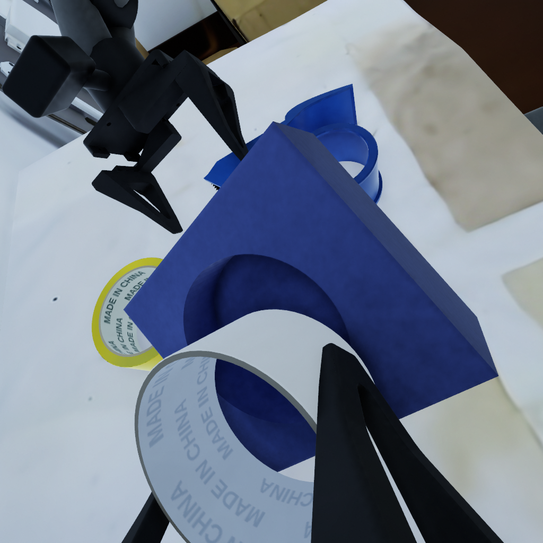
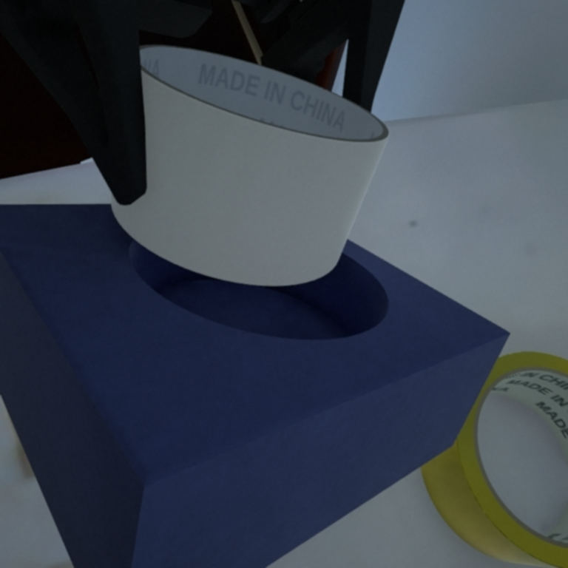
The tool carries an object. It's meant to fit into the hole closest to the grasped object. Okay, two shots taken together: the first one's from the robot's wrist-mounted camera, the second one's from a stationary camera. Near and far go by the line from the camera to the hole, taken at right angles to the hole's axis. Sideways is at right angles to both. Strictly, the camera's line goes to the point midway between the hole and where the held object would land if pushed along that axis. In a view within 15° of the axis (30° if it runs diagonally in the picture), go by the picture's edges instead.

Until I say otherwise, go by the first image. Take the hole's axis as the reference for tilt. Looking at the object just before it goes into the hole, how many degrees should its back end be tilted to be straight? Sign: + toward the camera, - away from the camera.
-4°
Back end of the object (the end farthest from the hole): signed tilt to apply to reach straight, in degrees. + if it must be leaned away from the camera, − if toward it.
4°
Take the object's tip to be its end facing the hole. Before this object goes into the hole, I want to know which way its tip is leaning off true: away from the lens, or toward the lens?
Away from the lens
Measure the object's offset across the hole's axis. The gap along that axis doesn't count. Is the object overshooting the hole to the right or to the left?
right
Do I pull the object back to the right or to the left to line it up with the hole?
left
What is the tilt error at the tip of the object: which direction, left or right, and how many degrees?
Right, 6°
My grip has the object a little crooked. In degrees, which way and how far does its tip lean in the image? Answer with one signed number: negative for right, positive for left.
-6°
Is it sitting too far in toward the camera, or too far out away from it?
Too far out away from it
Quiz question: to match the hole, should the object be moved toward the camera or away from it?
Toward it
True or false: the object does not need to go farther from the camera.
True
